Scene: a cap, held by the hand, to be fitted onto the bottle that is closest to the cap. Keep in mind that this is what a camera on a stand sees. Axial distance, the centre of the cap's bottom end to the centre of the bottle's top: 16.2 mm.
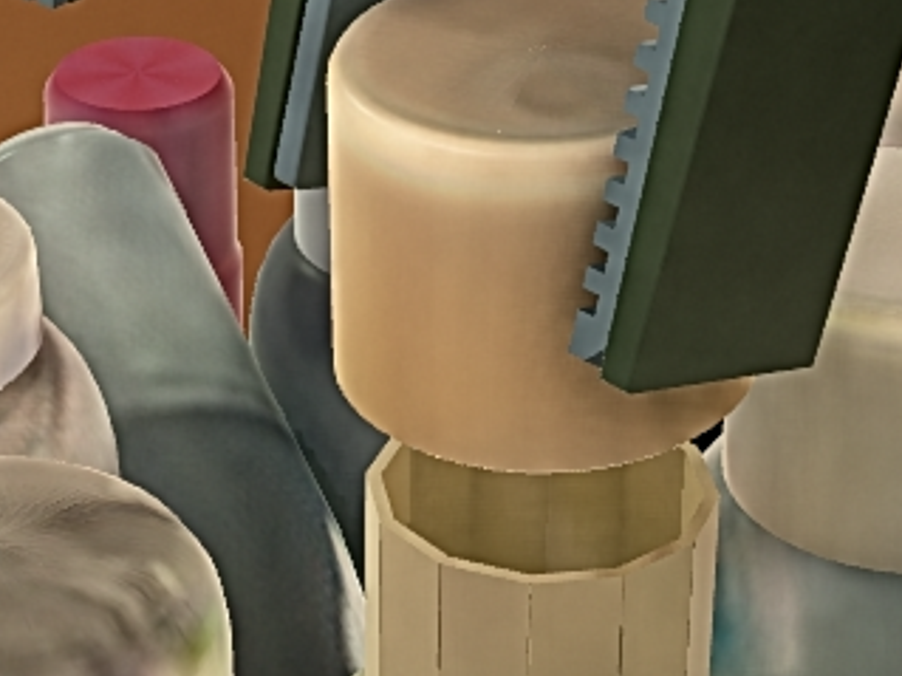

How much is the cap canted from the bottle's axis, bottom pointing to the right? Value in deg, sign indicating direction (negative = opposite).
3
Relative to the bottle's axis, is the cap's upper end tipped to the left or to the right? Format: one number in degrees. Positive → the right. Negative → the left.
-3
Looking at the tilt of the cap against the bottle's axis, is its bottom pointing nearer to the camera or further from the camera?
further
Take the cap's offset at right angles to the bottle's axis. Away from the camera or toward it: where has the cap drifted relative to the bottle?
Toward it
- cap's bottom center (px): x=545, y=356
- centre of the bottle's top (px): x=542, y=483
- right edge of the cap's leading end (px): x=759, y=356
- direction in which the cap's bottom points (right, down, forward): [0.07, 0.87, 0.49]
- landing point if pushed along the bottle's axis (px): x=540, y=502
